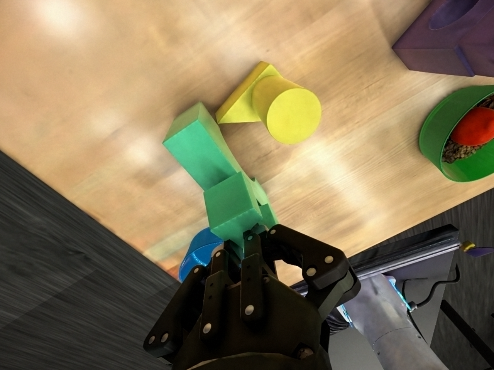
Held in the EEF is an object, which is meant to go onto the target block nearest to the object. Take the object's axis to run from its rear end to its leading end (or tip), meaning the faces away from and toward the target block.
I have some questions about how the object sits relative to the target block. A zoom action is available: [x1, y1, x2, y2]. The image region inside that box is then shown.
[80, 50, 290, 260]
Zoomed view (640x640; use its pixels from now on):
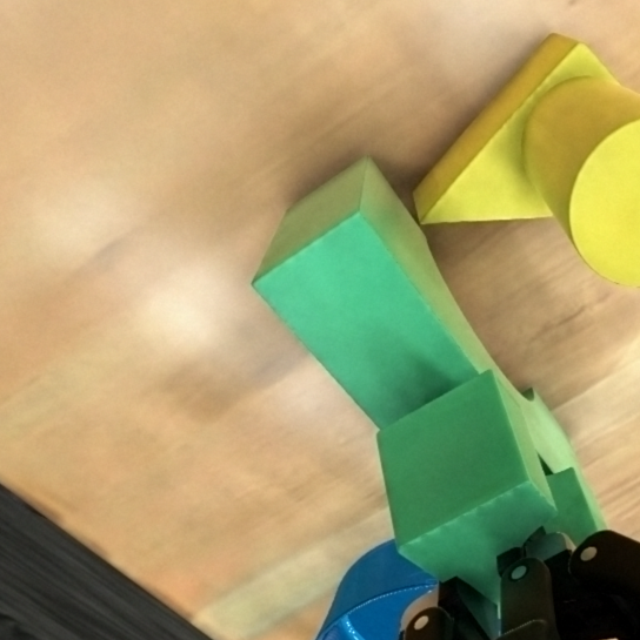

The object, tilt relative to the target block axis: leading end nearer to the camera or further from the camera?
Nearer

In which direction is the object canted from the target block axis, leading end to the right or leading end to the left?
Left

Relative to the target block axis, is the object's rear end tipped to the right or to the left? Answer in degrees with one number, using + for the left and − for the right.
-5.0

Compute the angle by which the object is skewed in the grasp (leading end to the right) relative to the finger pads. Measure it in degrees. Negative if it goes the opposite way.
0.5

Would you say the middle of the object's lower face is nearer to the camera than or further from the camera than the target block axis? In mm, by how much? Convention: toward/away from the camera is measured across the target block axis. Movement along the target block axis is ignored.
2.5 mm further

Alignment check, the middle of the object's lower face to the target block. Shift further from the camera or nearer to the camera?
Nearer

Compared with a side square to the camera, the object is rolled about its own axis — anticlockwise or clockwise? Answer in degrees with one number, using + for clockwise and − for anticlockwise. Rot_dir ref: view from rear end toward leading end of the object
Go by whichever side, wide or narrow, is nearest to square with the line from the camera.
-18.1

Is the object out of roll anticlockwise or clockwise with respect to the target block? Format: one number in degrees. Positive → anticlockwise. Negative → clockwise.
-0.8

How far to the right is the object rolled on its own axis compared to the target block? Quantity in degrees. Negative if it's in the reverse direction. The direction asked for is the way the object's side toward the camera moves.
0.8
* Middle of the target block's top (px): [459, 439]
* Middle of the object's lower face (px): [494, 465]
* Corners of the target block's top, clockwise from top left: [247, 285], [358, 209], [613, 552], [528, 597]
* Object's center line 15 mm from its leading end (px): [506, 504]
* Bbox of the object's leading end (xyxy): [370, 366, 592, 538]
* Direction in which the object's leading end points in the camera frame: [-0.25, -0.72, 0.65]
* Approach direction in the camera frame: [-0.13, -0.51, 0.85]
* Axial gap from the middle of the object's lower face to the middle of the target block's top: 13.5 mm
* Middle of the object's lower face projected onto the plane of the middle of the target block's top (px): [489, 440]
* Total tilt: 17.7°
